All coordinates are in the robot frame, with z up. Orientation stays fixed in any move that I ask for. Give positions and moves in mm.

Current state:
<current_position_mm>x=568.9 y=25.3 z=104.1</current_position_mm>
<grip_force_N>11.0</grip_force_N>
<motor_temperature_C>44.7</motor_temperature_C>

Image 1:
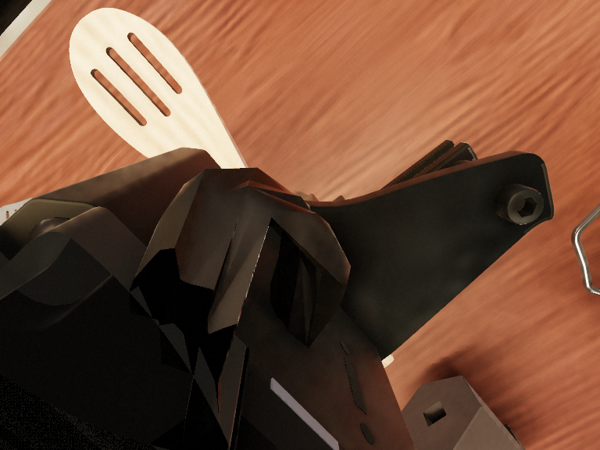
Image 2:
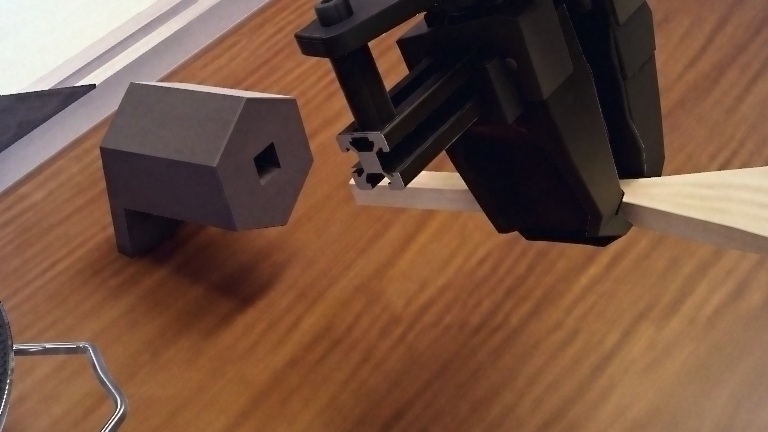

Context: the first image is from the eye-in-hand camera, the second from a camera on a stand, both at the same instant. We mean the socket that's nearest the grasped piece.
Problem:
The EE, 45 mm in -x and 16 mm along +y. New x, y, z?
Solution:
x=523.9 y=41.3 z=104.1

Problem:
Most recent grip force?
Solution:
11.0 N
